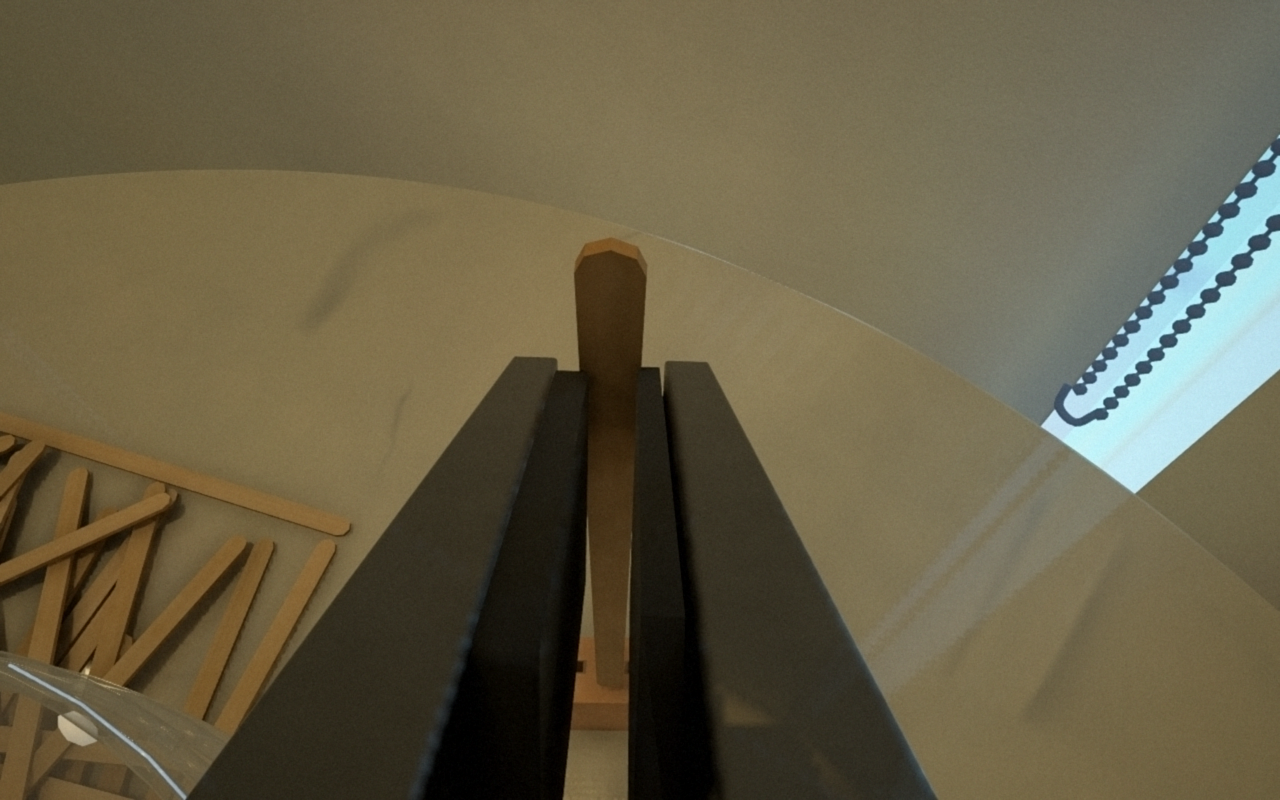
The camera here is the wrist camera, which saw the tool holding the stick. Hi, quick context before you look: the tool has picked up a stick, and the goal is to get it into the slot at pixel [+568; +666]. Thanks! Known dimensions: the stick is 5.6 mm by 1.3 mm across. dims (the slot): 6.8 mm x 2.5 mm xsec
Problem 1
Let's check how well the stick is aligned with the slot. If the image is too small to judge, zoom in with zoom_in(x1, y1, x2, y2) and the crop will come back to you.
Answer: zoom_in(470, 590, 660, 780)
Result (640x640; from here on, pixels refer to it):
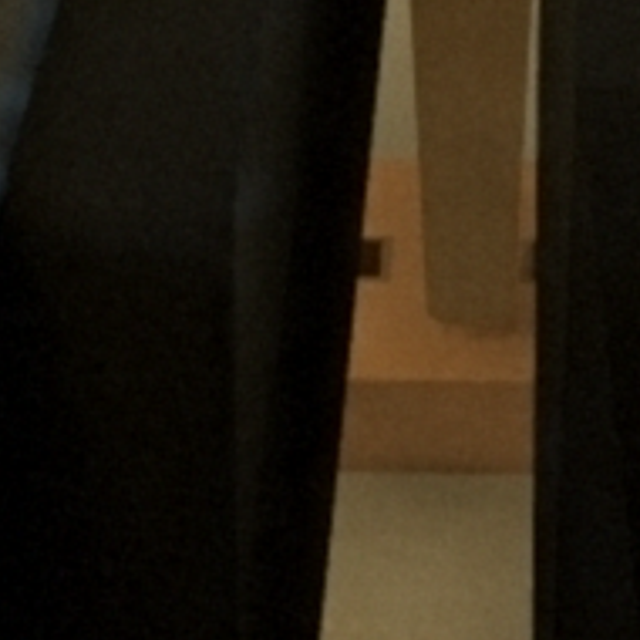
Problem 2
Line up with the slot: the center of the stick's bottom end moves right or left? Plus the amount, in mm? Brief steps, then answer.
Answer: Leading end at [470, 317], slot at [331, 258]
Gap along the axis ≈ 2.6 mm
Pushed straight in, it lands at [471, 327]
Its miss has a component of 142.4 px right
Scale that way ≈ 14.95 px/mm
Offset = 142.4 / 14.95 = 9.5 mm
Answer: left, 9.5 mm
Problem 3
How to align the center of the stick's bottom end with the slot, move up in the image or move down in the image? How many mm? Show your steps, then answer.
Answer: Leading end at [470, 317], slot at [331, 258]
Gap along the axis ≈ 2.6 mm
Pushed straight in, it lands at [471, 327]
Its miss has a component of 68.0 px down in the image
Scale that way ≈ 15.33 px/mm
Offset = 68.0 / 15.33 = 4.4 mm
Answer: up, 4.4 mm
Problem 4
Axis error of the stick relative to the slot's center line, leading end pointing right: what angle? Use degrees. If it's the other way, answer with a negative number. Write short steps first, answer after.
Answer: Leading end at [470, 317]
50 mm back along its center line: [471, 80]
If it were straight, that would be at [461, 60]
The difference has a component of 10.2 px right
At about 20.01 px/mm, that's 10.2 / 20.01 = 0.5 mm
Its upper end leans asin(0.5 / 50) = 1° that way, so its leading end points left
Answer: -1
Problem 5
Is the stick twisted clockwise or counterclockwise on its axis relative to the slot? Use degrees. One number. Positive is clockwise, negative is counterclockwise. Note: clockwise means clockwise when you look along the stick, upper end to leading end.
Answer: +2
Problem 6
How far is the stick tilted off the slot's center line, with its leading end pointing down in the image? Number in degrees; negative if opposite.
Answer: -1
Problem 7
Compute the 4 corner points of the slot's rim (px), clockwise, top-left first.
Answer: [281, 238], [382, 240], [380, 277], [279, 276]
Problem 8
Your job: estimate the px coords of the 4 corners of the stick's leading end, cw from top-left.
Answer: [437, 305], [505, 308], [504, 329], [435, 325]
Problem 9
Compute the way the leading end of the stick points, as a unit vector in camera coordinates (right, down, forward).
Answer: [-0.03, 0.54, 0.84]
